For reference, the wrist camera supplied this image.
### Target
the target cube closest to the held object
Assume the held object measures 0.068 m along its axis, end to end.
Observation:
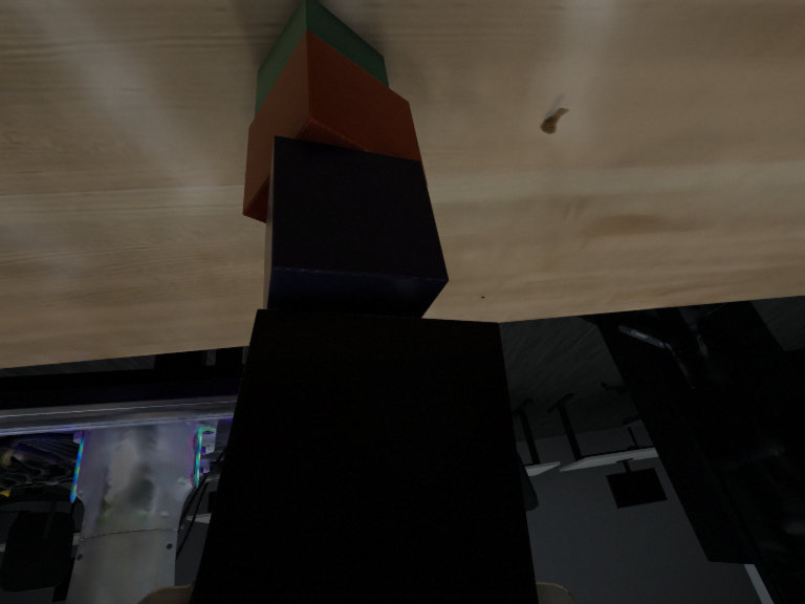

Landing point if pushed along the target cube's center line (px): (371, 338)
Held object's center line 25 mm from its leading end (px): (371, 440)
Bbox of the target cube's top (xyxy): [260, 266, 451, 352]
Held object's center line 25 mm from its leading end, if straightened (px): (382, 440)

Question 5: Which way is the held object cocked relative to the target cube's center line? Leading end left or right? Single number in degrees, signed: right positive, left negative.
8
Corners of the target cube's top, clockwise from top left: (270, 266), (451, 280), (397, 352), (260, 351)
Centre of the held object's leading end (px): (374, 364)

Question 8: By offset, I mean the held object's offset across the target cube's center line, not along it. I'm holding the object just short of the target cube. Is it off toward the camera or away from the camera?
It's off away from the camera.

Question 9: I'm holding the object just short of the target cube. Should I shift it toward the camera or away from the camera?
I should shift it toward the camera.

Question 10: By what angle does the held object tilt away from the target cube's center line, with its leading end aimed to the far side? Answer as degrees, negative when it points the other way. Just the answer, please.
3

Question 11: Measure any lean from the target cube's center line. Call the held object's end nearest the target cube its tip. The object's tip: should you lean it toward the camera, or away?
toward
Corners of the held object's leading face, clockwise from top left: (256, 307), (499, 321), (449, 401), (285, 395)

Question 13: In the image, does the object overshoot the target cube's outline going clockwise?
No.

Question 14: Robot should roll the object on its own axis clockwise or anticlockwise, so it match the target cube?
clockwise
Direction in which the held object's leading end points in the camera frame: [0.00, -0.84, 0.54]
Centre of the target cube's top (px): (347, 319)

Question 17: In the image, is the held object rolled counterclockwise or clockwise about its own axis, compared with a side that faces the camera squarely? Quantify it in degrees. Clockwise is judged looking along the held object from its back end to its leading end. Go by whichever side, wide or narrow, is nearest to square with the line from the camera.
3 degrees clockwise
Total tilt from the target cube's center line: 8 degrees
